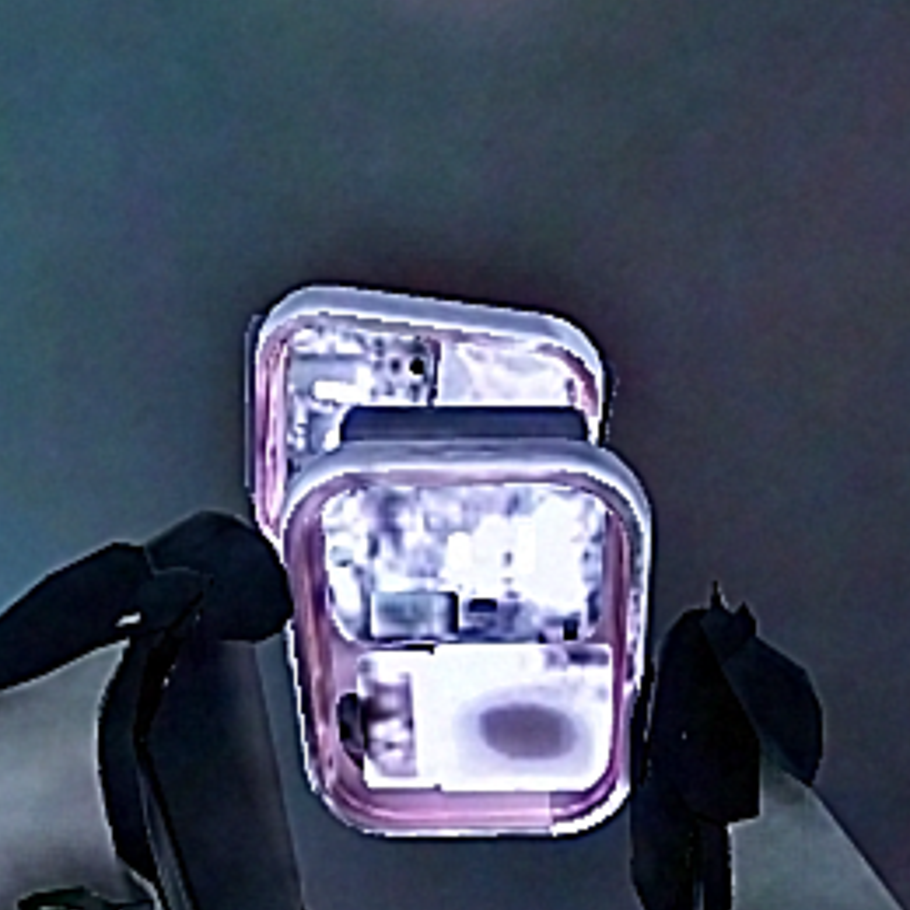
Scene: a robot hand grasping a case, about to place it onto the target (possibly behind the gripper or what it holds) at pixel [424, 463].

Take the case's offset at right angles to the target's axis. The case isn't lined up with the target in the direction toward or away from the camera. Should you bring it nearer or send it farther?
Nearer
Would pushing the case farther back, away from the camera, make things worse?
Yes
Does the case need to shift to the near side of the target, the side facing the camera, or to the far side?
near
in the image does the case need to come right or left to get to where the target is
left
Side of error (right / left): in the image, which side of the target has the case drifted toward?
Right
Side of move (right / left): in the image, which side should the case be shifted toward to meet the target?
Left
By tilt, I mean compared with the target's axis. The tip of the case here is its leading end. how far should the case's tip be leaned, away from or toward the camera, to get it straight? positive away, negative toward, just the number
-4.7°
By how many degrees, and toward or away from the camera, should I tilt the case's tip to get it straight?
4.7 degrees, toward the camera.
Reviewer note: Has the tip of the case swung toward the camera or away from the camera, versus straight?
The tip has swung 4.7° away from the camera.
